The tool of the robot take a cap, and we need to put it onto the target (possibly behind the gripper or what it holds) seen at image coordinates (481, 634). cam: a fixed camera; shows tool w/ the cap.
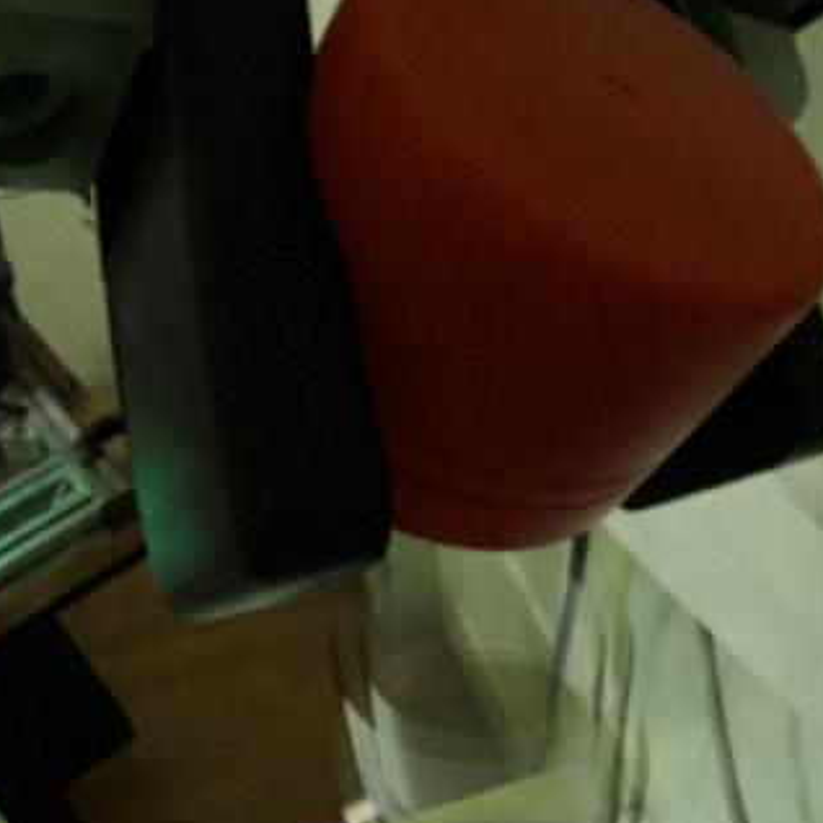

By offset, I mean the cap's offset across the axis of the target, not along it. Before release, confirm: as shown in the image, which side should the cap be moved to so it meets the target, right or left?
Right

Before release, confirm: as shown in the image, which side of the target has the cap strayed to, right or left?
Left

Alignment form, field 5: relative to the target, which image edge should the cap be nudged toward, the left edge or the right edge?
Right edge

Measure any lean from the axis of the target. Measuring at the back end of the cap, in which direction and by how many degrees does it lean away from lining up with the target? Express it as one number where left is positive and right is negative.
-23°

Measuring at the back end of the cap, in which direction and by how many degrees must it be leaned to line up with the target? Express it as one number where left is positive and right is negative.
+23°

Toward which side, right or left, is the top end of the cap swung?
right

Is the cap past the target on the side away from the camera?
Yes

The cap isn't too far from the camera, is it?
Yes, it is.

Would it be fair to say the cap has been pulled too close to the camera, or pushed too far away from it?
pushed

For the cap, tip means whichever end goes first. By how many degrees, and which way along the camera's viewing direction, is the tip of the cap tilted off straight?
17° away from the camera

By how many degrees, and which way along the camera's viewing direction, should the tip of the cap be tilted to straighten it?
17° toward the camera
